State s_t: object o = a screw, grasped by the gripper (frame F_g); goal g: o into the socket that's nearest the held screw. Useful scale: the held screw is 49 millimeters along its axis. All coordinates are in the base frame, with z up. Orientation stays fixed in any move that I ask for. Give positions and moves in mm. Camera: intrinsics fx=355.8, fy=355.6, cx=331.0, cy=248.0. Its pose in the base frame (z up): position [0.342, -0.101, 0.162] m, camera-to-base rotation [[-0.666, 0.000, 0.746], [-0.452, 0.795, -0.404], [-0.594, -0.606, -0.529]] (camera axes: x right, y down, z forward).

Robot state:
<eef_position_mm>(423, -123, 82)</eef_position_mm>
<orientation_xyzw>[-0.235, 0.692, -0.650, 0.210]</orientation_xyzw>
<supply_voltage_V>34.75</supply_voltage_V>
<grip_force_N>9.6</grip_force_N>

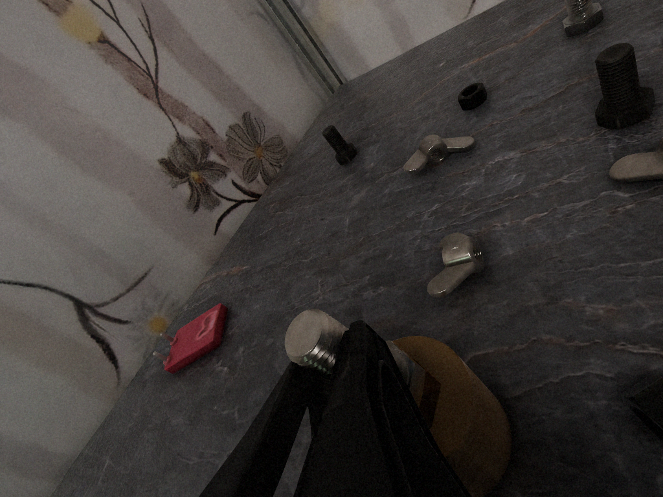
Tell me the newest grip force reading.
9.6 N

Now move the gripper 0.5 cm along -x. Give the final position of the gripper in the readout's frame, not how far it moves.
(418, -123, 82)

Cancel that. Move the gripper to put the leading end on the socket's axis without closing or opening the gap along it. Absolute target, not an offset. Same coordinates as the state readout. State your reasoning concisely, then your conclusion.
Now at (423, -123, 82)
Move by (3, 0, 0)
x: 423 + 3 = 426
y: -123 + 0 = -123
z: 82 + 0 = 82
=> (426, -123, 82)
